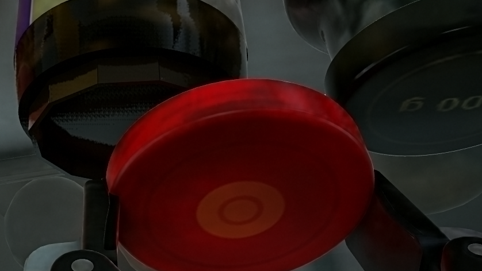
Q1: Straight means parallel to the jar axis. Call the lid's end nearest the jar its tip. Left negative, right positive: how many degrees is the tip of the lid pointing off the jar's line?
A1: -3°
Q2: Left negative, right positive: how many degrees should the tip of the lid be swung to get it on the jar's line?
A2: 3°
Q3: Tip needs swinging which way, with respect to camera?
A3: Toward the camera.
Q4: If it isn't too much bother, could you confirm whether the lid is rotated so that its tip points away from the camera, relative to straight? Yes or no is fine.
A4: Yes
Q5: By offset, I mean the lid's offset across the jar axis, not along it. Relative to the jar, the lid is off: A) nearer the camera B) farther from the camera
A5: A
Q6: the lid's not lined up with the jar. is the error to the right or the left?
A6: to the right
